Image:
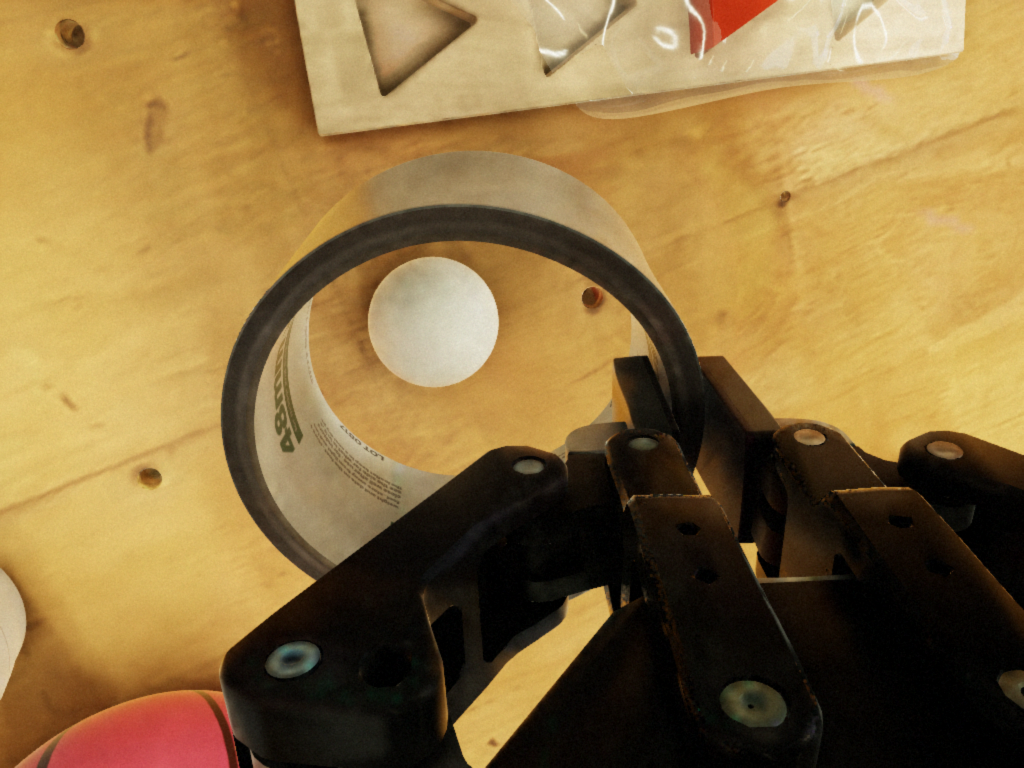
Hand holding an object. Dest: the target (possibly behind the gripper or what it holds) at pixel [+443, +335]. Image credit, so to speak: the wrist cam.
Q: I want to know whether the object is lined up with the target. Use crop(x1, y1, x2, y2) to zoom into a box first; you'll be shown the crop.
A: crop(200, 110, 770, 680)
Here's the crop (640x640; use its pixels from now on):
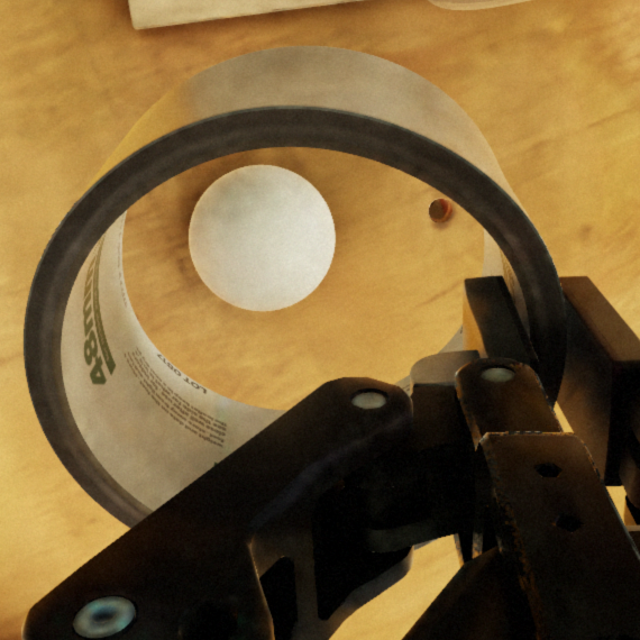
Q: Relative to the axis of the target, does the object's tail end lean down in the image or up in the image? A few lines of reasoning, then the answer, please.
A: Leading end at [300, 256]
30 mm back along its center line: [294, 318]
If it were straight, that would be at [328, 290]
The difference has a component of 28.4 px down in the image
At about 5.19 px/mm, that's 28.4 / 5.19 = 5.5 mm
Its tail end leans asin(5.5 / 30) = 11° that way, so its leading end points up in the image
Answer: down
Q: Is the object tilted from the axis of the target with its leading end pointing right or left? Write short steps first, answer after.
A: Leading end at [300, 256]
30 mm back along its center line: [294, 318]
If it were straight, that would be at [328, 290]
The difference has a component of 33.7 px left
At about 5.31 px/mm, that's 33.7 / 5.31 = 6.3 mm
Its tail end leans asin(6.3 / 30) = 12° that way, so its leading end points right
Answer: right
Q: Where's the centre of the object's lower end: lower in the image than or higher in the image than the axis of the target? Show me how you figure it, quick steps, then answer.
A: Leading end at [300, 256], target at [272, 253]
Gap along the axis ≈ 35.3 mm
Pushed straight on, it lands at [276, 226]
Its miss has a component of 26.1 px up in the image
Scale that way ≈ 3.89 px/mm
Offset = 26.1 / 3.89 = 6.7 mm
Answer: higher
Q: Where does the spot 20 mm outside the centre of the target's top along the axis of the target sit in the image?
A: [285, 270]
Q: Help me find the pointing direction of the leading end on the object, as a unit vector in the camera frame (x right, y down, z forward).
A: [-0.01, -0.44, 0.90]
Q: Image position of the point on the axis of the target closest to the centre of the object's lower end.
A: [296, 286]
